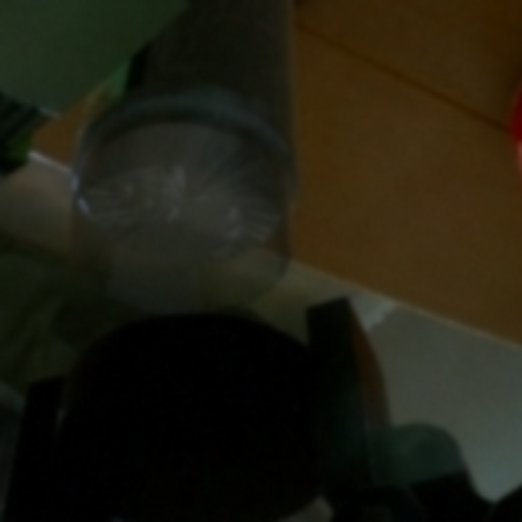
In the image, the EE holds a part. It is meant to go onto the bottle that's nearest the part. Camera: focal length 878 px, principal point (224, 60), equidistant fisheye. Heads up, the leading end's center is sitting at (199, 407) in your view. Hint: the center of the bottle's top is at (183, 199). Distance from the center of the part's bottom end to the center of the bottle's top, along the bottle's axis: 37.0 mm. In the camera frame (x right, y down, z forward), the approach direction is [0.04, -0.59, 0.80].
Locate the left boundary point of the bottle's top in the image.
(83, 190)
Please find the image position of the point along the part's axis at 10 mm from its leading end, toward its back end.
(198, 455)
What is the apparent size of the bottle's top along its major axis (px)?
201 px
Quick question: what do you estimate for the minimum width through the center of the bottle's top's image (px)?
140 px
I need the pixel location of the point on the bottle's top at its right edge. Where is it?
(284, 208)
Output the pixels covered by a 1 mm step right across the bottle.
5.4
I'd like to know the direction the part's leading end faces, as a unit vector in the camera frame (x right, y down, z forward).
[0.00, -0.47, 0.88]
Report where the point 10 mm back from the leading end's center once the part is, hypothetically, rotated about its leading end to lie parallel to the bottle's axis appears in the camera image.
(196, 459)
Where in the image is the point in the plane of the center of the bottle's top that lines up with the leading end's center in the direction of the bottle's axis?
(211, 243)
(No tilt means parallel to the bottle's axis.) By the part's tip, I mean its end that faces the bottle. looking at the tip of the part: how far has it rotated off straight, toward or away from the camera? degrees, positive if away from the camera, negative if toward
+8.3°
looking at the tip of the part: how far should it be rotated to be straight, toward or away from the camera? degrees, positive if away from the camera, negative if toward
-8.3°
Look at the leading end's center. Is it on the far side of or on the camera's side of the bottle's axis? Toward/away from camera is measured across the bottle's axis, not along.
far side
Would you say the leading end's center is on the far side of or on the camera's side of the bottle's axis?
far side
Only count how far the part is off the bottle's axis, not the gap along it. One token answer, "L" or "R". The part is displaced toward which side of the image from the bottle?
R
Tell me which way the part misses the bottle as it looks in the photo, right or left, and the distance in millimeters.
Right, 6 millimeters
